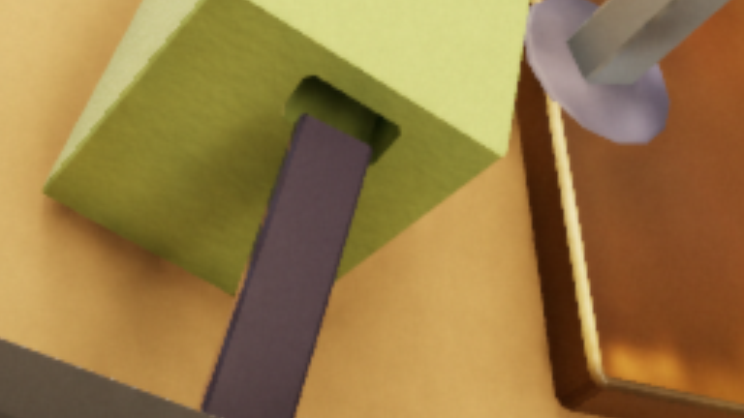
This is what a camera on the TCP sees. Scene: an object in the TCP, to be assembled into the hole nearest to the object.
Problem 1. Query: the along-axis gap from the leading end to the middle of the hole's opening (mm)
3.8
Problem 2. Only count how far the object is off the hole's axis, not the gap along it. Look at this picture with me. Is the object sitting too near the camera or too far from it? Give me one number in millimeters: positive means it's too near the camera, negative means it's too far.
+2.4 mm
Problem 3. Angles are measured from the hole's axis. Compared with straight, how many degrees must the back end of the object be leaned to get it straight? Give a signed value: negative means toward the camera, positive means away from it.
-12°
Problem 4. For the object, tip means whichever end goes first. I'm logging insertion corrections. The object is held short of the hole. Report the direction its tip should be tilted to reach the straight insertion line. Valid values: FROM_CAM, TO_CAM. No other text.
FROM_CAM
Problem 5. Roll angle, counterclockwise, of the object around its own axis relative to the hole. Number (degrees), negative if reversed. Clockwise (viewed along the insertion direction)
+3
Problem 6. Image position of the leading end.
(334, 133)
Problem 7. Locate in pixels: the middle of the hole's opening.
(340, 121)
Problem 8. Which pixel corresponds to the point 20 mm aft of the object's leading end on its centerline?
(279, 303)
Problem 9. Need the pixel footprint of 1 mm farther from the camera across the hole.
5.7
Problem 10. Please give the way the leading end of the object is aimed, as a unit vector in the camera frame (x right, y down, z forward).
[0.24, -0.76, 0.60]
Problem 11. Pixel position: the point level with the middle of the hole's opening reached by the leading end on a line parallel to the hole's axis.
(342, 108)
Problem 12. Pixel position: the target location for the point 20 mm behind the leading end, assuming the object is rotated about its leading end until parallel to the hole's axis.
(288, 286)
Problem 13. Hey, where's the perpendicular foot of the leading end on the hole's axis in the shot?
(332, 147)
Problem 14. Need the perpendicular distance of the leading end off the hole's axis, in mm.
2.4
